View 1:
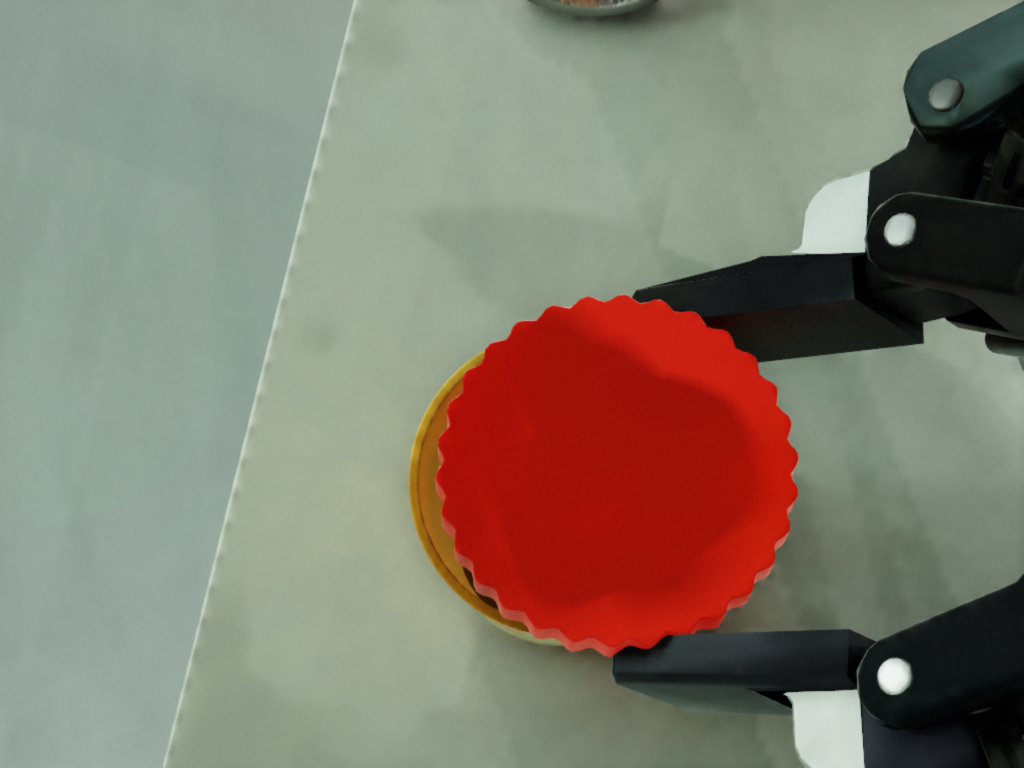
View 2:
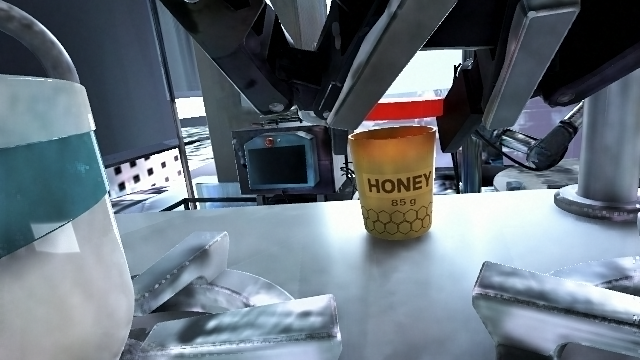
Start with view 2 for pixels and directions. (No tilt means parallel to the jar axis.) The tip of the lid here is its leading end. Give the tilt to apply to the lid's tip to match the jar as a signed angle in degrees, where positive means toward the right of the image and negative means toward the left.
+3°
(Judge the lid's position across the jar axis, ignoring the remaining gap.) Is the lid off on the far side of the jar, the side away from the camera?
No
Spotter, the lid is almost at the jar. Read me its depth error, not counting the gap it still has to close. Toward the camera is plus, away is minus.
+7 mm
